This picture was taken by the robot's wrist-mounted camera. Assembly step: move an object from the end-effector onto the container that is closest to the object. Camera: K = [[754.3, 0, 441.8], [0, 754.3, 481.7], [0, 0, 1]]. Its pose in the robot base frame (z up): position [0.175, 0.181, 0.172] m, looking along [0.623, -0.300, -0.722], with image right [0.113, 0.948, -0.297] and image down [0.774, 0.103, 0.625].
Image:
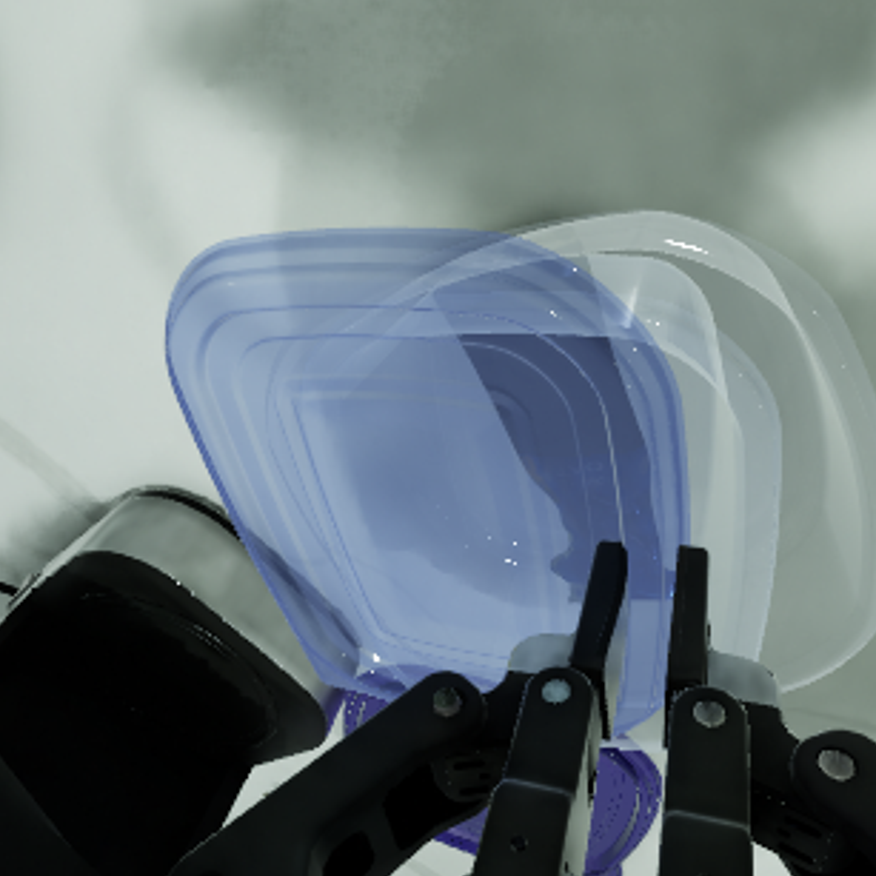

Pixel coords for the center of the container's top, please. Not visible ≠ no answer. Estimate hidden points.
(529, 575)
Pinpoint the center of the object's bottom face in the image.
(434, 538)
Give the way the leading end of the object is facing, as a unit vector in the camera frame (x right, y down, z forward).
[0.34, -0.67, 0.66]
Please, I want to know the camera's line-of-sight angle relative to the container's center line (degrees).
48
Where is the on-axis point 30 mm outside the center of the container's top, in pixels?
(502, 665)
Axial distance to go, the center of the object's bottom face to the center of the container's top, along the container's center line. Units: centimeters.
0.80 cm
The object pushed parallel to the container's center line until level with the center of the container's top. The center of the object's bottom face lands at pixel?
(443, 517)
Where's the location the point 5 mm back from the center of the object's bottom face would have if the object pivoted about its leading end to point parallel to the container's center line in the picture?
(428, 552)
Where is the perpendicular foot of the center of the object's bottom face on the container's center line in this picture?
(523, 597)
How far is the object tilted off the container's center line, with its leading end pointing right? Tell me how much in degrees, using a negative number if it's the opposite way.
+2
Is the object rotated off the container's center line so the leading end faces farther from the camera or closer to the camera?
Closer
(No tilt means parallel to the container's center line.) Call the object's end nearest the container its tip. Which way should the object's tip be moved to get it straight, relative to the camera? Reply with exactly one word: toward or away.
away
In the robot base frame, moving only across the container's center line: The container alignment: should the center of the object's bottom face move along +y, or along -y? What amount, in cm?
2.21 cm +y
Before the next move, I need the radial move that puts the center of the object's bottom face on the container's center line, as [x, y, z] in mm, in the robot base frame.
[16.9, 22.1, 0.0]
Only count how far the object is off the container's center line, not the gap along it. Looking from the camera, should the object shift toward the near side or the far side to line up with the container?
Far side
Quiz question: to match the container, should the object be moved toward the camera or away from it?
Away from it
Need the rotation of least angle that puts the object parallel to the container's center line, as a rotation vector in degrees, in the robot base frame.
[-3, -4, 0]
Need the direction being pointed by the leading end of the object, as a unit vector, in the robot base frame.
[-0.07, 0.05, -1.00]
